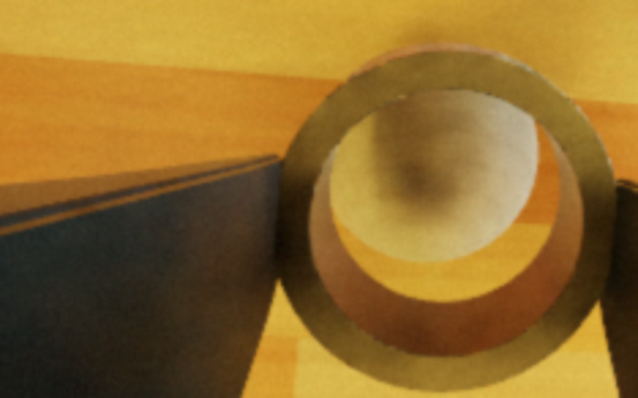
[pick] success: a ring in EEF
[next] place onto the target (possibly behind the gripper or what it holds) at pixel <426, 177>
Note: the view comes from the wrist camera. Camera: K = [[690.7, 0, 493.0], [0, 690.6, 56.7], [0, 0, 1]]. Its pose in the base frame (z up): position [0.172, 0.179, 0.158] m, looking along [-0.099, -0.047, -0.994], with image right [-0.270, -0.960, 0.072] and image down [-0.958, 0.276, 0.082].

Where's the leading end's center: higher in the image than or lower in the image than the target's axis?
higher
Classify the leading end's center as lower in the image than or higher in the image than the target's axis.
higher
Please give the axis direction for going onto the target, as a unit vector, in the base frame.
[0.00, 0.00, -1.00]
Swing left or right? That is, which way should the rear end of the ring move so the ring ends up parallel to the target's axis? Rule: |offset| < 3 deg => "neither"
neither
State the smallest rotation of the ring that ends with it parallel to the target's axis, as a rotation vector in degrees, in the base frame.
[-1, 0, 0]
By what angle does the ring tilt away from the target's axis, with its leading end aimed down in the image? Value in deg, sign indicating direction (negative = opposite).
0
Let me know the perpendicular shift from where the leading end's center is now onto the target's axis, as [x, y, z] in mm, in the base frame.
[-0.9, 3.5, 0.0]
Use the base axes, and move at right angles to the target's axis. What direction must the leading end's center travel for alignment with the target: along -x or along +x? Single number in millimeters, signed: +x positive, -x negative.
-0.9
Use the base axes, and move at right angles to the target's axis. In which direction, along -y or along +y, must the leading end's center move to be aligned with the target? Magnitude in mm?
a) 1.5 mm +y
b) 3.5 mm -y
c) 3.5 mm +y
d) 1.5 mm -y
c
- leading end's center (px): [446, 189]
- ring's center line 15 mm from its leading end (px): [448, 223]
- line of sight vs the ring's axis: 15 deg
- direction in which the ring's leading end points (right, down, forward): [-0.08, -0.08, 0.99]
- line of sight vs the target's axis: 15 deg
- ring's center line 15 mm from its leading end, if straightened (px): [447, 224]
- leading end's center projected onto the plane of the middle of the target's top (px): [446, 165]
